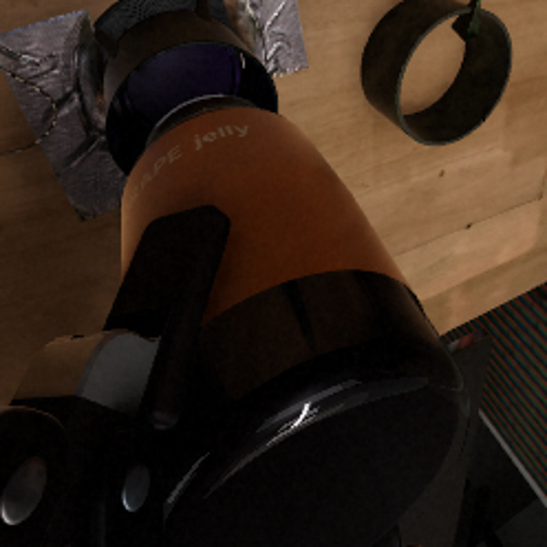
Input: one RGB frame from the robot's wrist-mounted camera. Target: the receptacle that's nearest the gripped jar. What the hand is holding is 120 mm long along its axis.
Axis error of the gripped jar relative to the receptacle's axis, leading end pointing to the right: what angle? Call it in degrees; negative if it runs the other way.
4
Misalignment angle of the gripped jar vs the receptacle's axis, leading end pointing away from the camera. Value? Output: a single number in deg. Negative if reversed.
-1
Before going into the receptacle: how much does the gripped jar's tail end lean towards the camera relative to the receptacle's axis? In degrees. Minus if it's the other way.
-1
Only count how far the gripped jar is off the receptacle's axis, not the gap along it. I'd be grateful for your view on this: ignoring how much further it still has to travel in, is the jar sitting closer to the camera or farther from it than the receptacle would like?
farther
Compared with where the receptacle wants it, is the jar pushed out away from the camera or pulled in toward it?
Pushed out
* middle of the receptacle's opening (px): (199, 121)
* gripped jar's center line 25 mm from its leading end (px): (224, 191)
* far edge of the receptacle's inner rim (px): (225, 182)
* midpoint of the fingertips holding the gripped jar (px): (279, 257)
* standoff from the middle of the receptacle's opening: 24 mm
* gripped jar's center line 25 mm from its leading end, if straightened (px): (227, 188)
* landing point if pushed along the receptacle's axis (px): (201, 127)
